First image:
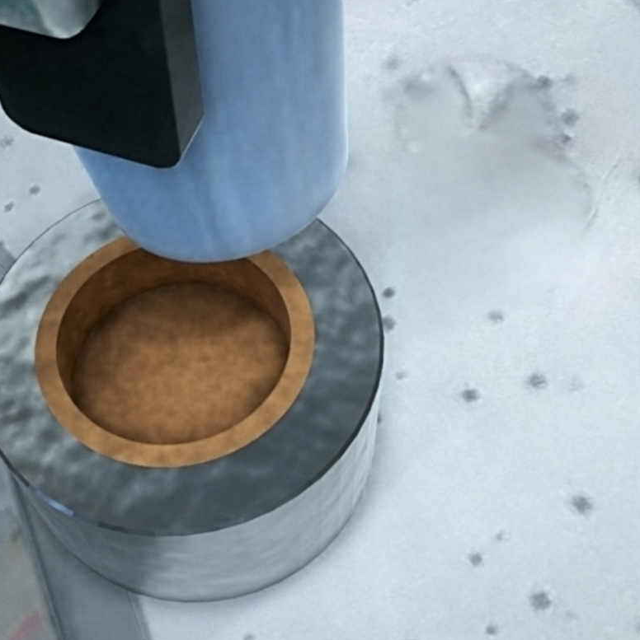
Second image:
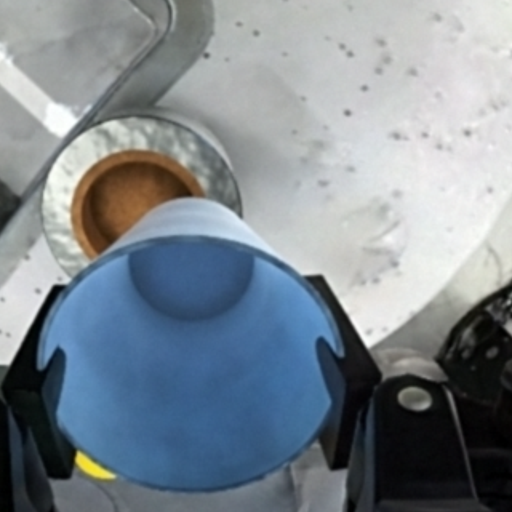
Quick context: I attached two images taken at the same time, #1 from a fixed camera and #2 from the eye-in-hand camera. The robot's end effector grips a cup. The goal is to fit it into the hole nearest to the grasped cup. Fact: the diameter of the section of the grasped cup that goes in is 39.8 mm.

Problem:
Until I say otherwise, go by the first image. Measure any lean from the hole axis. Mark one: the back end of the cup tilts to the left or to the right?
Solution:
left
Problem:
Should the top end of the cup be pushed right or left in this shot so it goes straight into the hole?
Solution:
Right.
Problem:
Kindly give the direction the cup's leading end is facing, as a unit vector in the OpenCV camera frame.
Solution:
[0.29, 0.57, 0.77]
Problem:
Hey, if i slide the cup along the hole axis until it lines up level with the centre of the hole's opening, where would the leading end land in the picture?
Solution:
[236, 262]
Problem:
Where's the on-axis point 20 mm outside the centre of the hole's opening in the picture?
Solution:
[154, 270]
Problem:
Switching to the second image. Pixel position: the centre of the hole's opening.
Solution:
[138, 219]
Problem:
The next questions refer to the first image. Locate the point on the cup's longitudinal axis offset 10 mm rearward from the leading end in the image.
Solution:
[211, 124]
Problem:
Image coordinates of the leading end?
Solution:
[224, 170]
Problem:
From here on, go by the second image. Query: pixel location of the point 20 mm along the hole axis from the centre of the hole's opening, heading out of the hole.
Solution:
[130, 241]
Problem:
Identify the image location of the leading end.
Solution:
[191, 261]
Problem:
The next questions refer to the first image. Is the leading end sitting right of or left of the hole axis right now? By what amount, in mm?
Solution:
right, 14 mm
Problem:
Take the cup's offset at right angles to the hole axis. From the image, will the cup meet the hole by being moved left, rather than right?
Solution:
Yes
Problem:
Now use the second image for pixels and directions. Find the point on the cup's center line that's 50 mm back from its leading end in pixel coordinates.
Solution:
[191, 339]
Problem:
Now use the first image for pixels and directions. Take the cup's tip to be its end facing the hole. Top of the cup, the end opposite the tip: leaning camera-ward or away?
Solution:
Away
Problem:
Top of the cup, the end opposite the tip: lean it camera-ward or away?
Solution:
Camera-ward
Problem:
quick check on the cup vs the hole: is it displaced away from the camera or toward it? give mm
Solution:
away from the camera, 13 mm
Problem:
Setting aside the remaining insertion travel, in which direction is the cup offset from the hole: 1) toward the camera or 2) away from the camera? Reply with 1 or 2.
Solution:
2
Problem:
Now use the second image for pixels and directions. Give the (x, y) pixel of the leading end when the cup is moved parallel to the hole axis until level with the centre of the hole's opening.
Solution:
[192, 230]
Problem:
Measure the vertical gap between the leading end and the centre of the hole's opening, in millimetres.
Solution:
25 mm
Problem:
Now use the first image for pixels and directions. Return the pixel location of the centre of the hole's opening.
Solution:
[171, 336]
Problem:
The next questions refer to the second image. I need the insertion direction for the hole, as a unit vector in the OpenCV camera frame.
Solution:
[-0.07, -0.29, 0.96]
